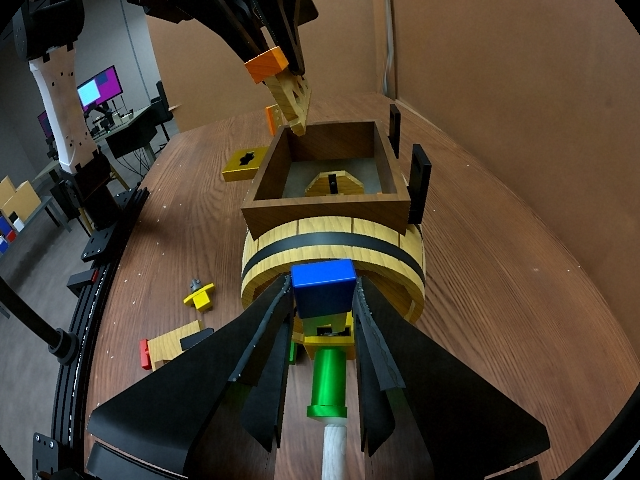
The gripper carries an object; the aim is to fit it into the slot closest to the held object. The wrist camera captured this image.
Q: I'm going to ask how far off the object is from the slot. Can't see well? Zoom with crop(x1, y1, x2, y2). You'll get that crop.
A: crop(250, 260, 380, 390)
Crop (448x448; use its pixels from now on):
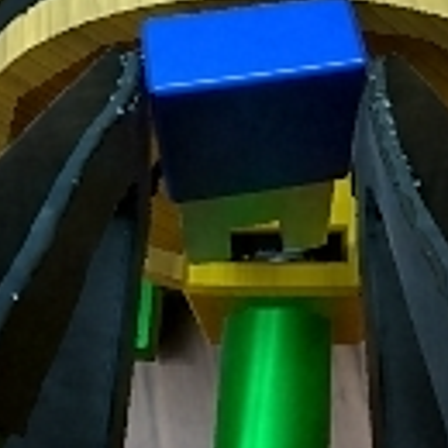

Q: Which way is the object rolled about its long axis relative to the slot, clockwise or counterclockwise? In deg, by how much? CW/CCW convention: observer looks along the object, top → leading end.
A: counterclockwise, 12°

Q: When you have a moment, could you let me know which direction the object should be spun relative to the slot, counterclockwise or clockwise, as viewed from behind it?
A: Clockwise

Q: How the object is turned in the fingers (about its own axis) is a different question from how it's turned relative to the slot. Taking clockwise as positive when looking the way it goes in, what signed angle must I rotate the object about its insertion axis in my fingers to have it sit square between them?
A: 11°

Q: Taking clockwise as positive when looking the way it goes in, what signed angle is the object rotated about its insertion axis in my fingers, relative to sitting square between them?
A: -11°

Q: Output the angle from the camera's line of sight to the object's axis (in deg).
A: 24°

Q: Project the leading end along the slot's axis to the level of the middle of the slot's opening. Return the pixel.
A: (259, 265)

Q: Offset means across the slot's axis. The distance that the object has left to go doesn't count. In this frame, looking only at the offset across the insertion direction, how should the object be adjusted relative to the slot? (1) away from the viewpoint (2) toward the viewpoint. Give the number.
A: 1

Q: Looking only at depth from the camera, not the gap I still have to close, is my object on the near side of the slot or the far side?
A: It's on the near side.

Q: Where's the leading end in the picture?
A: (255, 251)

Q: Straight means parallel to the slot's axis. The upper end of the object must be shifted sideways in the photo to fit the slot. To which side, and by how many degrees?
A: Left, 5°

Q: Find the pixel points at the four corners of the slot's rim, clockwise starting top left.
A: (206, 228), (344, 227), (344, 260), (203, 260)

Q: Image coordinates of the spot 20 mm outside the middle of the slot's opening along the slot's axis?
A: (262, 184)

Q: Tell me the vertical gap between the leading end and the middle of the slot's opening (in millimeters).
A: 5.8 mm

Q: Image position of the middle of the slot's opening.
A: (274, 244)

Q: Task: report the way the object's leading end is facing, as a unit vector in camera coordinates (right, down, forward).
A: [0.02, 0.70, 0.71]

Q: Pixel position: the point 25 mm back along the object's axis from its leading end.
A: (254, 167)
